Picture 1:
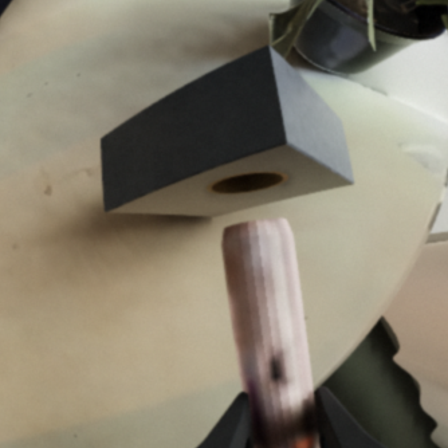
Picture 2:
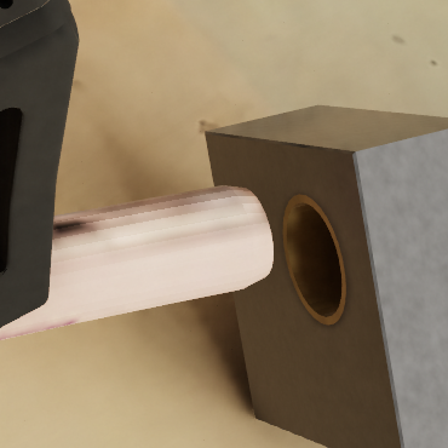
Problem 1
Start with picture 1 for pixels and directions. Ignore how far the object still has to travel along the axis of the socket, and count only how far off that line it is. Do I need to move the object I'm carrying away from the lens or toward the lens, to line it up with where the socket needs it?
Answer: I need to move it away from the lens.

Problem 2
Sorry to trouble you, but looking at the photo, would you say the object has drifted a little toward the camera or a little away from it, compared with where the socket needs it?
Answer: toward

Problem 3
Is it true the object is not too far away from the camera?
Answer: Yes
